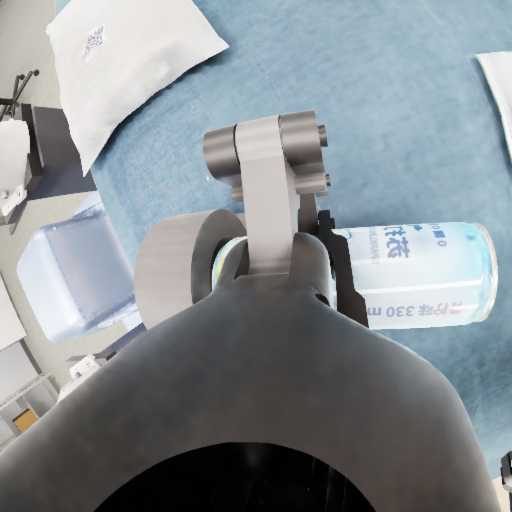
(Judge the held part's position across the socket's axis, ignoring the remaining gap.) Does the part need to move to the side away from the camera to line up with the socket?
Yes
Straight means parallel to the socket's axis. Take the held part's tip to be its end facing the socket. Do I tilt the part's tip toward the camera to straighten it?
Yes.
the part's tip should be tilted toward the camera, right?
yes
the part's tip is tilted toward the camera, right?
no
